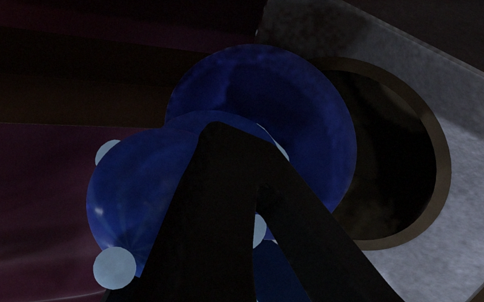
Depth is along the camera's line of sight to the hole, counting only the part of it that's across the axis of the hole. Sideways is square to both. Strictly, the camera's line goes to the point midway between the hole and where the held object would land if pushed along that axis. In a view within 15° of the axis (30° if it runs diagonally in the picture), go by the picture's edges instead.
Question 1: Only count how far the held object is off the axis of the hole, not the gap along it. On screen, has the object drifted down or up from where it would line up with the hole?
Up
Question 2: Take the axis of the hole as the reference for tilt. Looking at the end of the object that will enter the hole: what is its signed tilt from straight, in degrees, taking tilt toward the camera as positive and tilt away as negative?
-8°
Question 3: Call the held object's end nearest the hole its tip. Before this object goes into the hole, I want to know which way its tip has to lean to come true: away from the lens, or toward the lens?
Toward the lens
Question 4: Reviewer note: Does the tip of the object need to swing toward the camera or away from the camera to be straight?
The tip needs to swing 8° toward the camera.
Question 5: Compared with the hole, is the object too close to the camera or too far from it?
Too far
